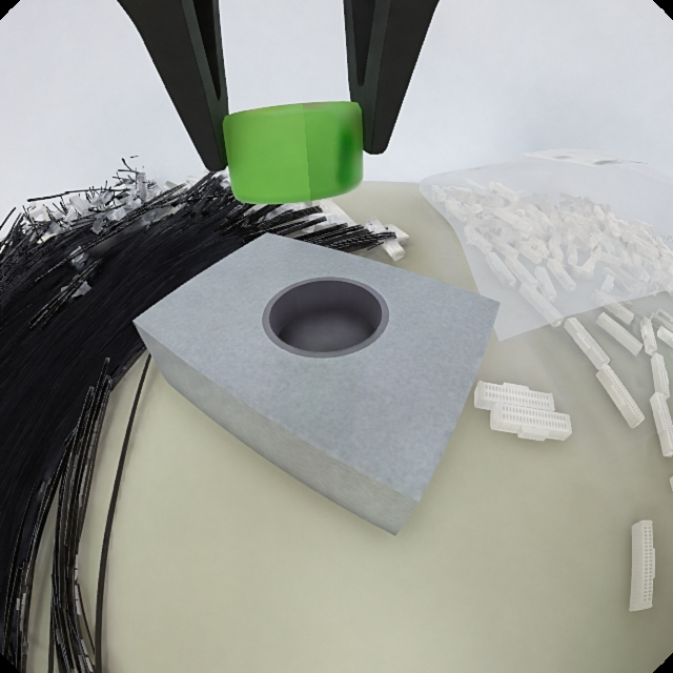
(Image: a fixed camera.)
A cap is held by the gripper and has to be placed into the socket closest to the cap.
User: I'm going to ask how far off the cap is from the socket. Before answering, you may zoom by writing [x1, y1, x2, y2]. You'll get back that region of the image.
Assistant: [140, 70, 500, 430]
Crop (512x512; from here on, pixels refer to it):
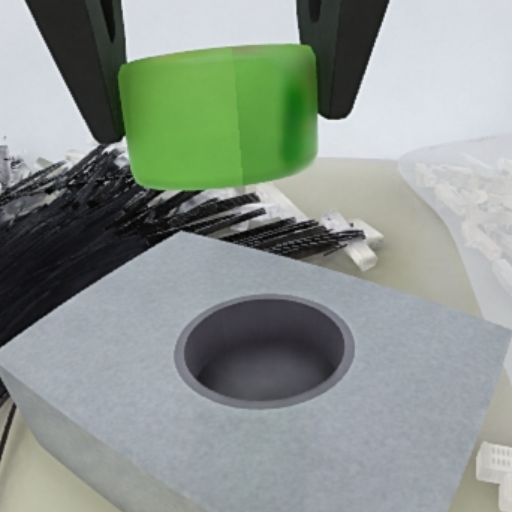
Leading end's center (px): (225, 163)
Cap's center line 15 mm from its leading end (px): (216, 73)
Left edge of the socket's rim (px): (183, 350)
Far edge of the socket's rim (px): (258, 299)
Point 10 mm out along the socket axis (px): (261, 299)
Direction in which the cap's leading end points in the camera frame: [0.04, 0.75, 0.66]
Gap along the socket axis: 34.6 mm
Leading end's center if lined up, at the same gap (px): (252, 168)
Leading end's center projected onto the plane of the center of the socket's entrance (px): (241, 331)

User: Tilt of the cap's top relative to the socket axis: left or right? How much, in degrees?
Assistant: Left, 1°

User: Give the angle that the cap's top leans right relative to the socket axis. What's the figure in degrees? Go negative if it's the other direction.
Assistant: -1

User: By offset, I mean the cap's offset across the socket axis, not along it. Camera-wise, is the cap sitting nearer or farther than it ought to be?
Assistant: farther

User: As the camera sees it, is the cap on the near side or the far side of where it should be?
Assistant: the far side

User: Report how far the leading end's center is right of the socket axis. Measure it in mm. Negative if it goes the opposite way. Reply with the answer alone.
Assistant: -4.3

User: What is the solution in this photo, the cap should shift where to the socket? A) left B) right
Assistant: B
